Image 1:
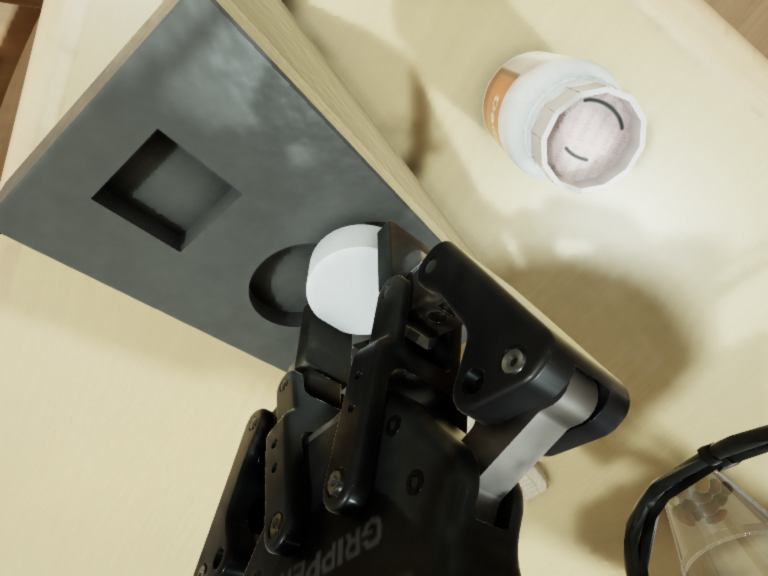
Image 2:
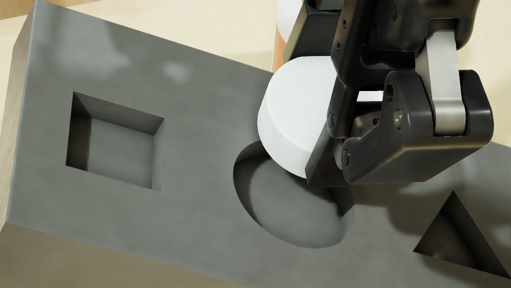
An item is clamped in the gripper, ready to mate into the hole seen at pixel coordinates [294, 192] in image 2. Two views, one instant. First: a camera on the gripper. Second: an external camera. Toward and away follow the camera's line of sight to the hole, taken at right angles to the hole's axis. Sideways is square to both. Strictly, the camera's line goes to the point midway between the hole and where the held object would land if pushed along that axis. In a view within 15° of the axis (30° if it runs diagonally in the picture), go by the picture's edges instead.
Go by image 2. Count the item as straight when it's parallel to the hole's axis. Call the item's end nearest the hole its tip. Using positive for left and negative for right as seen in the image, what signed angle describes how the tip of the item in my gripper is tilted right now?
-8°
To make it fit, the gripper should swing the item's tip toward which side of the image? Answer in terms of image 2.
Left
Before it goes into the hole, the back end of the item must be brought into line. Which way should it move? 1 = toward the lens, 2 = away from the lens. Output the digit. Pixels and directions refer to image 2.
2
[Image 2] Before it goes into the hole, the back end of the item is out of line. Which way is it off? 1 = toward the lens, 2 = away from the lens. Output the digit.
1
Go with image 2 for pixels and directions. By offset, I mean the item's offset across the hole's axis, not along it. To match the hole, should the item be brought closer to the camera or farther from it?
Closer
